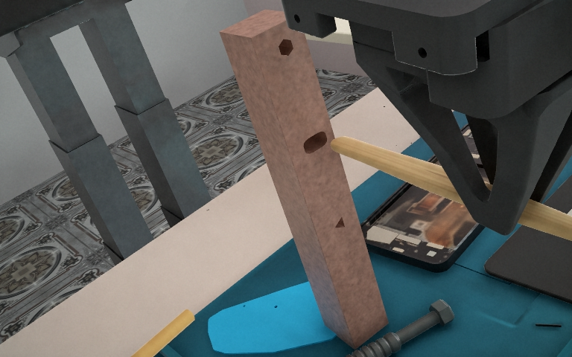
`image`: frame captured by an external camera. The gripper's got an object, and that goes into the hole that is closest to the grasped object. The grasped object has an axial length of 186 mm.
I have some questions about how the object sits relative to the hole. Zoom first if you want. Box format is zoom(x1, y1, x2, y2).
zoom(300, 90, 400, 190)
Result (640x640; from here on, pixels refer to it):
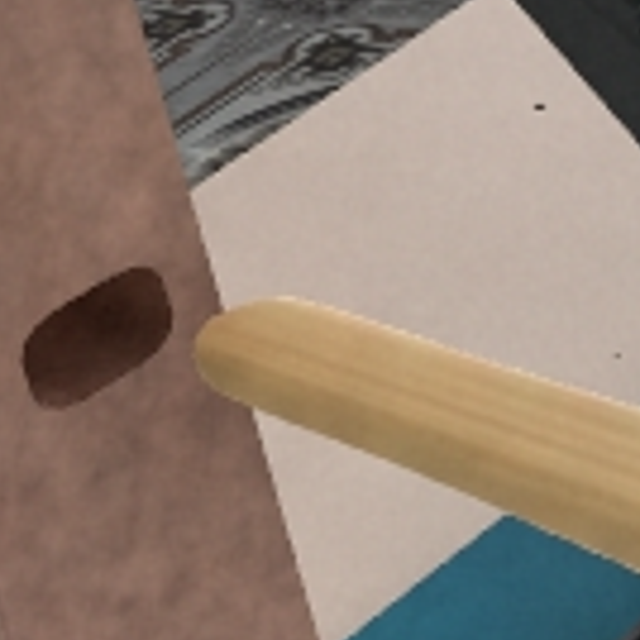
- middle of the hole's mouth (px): (97, 338)
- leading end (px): (218, 330)
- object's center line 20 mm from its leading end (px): (397, 396)
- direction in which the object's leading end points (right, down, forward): [-0.56, -0.27, 0.78]
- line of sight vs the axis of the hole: 39°
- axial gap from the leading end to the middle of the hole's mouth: 6.7 mm
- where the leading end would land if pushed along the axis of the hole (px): (164, 309)
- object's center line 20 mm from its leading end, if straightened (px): (394, 396)

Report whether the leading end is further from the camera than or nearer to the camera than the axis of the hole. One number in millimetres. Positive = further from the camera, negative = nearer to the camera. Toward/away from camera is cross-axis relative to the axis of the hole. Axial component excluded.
4.9
